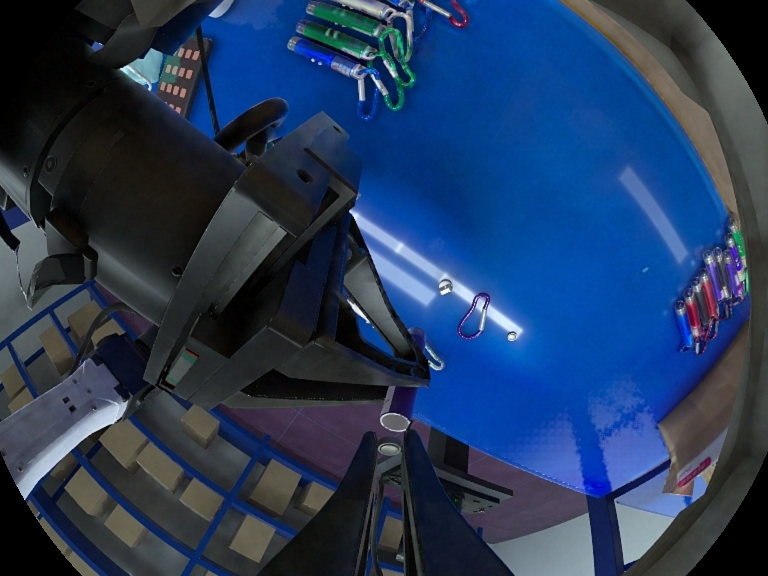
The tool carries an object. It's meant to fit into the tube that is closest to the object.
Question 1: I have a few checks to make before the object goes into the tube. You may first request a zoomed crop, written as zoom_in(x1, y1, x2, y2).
zoom_in(340, 380, 440, 480)
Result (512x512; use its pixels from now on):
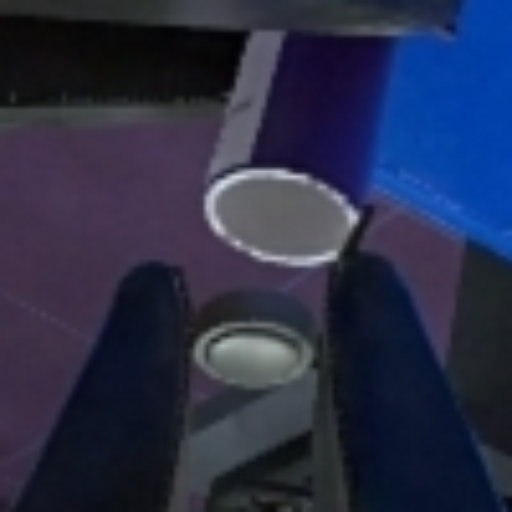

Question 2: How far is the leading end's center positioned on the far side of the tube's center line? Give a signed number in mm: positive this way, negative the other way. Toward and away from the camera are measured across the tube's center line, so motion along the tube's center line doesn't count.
-2.3

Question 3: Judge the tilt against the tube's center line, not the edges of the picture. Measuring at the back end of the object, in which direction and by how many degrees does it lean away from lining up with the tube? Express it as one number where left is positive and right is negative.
-10.2°

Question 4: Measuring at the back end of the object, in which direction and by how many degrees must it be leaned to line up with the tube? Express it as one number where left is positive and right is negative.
+10.2°

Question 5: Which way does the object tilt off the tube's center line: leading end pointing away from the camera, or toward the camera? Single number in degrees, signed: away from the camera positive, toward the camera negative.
6.1

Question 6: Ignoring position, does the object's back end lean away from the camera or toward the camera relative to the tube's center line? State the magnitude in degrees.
toward, 6.1°

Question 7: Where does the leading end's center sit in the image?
(254, 322)

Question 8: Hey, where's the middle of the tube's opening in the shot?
(282, 217)

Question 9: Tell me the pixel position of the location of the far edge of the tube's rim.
(272, 254)

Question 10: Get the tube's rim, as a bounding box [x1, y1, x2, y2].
[215, 175, 350, 257]

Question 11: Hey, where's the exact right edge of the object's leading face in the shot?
(315, 328)

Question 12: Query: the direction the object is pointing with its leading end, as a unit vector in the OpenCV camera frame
[0.04, -0.38, 0.92]

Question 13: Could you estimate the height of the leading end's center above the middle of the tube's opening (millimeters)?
11.5 mm

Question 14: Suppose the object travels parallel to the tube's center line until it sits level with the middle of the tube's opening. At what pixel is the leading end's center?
(287, 201)
